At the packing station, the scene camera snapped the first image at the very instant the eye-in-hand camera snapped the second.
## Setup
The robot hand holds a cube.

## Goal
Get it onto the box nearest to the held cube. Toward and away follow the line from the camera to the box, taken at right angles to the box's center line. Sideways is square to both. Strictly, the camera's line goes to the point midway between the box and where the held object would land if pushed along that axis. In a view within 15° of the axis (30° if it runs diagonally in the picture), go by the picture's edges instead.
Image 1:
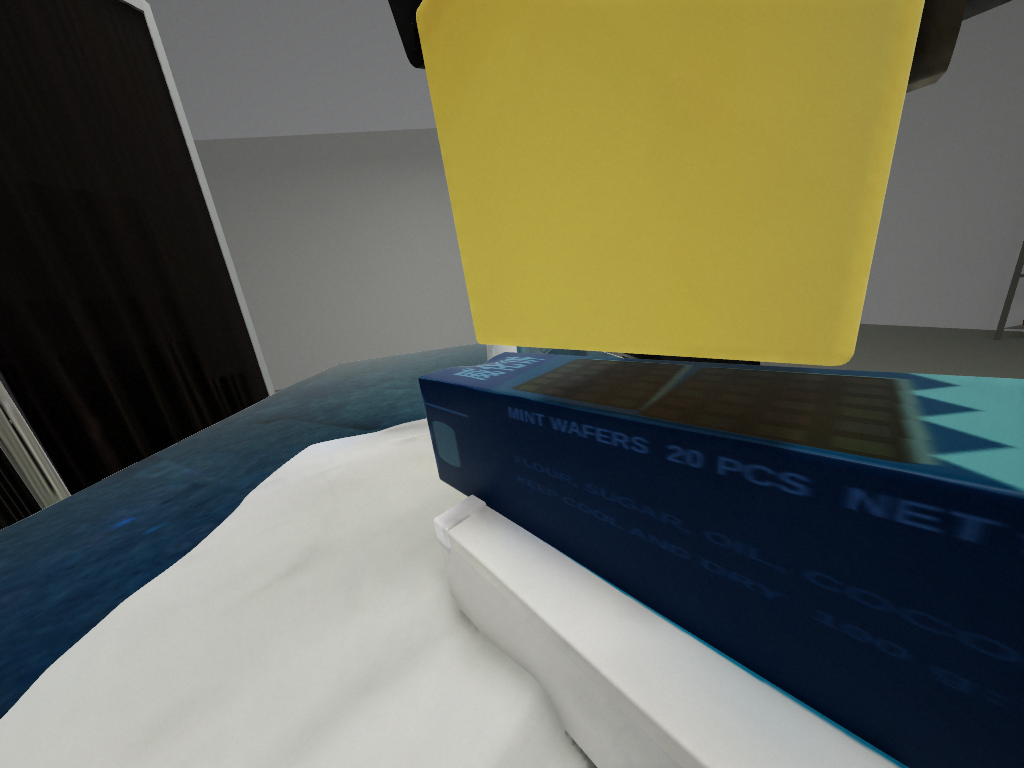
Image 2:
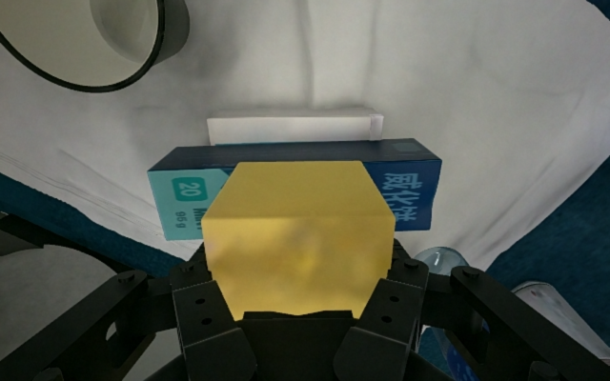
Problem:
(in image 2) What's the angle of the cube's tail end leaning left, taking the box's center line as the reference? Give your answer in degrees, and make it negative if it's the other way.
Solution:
1
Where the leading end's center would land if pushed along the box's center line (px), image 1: [659, 382]
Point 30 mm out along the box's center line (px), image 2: [296, 227]
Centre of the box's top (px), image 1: [668, 382]
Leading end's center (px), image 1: [659, 317]

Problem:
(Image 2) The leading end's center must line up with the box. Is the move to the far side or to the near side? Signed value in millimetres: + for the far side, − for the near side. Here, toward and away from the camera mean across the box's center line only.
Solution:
0

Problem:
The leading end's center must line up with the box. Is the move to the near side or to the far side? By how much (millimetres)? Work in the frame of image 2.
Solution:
0 mm
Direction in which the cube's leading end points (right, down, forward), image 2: [-0.01, -0.37, 0.93]
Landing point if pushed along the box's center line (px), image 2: [300, 202]
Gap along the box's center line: 18 mm
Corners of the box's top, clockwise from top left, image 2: [145, 170], [443, 159], [430, 231], [165, 241]

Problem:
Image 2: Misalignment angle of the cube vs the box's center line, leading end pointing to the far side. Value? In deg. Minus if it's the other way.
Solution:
4

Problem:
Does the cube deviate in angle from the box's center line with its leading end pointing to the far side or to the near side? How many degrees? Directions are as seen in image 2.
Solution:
Far side, 4°

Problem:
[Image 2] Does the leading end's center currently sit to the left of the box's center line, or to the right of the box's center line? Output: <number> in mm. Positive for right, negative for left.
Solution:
2

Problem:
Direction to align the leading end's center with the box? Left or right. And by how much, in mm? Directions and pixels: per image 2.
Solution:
Left, 2 mm
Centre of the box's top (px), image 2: [296, 202]
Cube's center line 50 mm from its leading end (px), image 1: [657, 81]
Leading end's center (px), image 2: [300, 215]

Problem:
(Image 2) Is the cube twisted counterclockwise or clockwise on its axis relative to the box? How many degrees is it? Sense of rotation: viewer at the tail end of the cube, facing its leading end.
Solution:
Clockwise, 1°

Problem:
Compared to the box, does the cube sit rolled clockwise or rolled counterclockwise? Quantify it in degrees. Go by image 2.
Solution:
Clockwise, 1°
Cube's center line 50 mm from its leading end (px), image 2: [300, 264]
